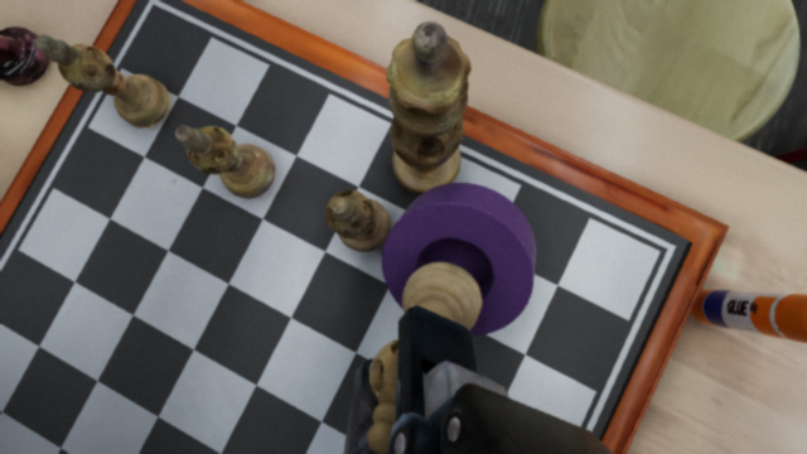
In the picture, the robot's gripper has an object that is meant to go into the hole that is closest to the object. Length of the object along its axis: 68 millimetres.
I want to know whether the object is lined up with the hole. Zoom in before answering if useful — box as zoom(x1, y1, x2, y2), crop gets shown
zoom(300, 74, 680, 454)
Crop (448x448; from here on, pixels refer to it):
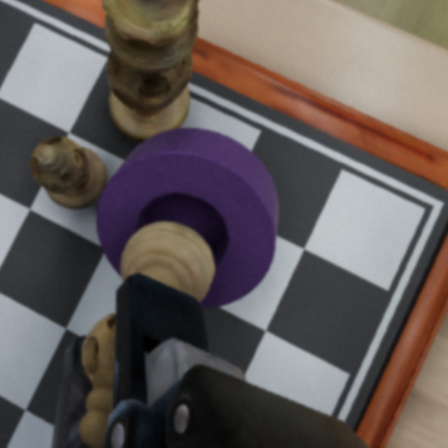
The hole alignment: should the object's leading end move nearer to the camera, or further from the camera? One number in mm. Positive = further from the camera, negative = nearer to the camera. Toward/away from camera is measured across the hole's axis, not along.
-3.2
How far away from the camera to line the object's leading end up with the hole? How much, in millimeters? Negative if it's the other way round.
-3.2
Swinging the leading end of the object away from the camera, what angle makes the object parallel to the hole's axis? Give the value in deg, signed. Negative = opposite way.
+0.3
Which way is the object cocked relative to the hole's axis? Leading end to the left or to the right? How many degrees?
0.8° right
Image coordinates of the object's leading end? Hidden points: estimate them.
(169, 259)
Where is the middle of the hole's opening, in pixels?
(181, 236)
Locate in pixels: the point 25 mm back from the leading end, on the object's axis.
(148, 309)
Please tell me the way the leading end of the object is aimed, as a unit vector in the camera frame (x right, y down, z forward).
[0.31, -0.42, 0.85]
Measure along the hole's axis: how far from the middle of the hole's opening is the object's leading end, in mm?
10.0 mm
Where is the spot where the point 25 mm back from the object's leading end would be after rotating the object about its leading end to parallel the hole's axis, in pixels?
(149, 309)
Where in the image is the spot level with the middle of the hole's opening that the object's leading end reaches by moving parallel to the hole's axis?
(176, 243)
